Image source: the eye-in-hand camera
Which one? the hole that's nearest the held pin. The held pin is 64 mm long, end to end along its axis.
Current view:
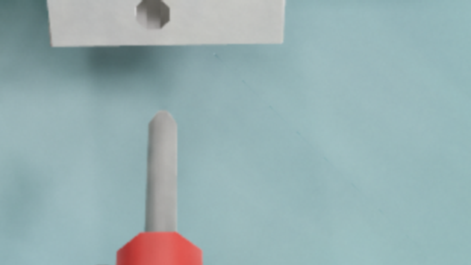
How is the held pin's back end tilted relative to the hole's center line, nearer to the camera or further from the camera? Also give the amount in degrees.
Further, 3°
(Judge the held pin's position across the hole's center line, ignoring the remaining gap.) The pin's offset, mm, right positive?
2.1 mm
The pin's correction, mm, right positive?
-2.1 mm
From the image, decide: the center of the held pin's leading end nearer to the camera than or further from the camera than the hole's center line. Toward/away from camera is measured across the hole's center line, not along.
Further
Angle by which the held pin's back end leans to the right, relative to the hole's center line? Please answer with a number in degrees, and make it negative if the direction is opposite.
-1
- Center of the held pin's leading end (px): (163, 115)
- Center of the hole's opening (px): (152, 14)
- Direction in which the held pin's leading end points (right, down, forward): [-0.03, -0.73, 0.68]
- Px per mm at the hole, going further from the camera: 4.9
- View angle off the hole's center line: 28°
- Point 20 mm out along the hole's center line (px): (151, 70)
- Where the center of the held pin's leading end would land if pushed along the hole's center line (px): (163, 51)
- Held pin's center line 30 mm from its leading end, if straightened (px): (162, 220)
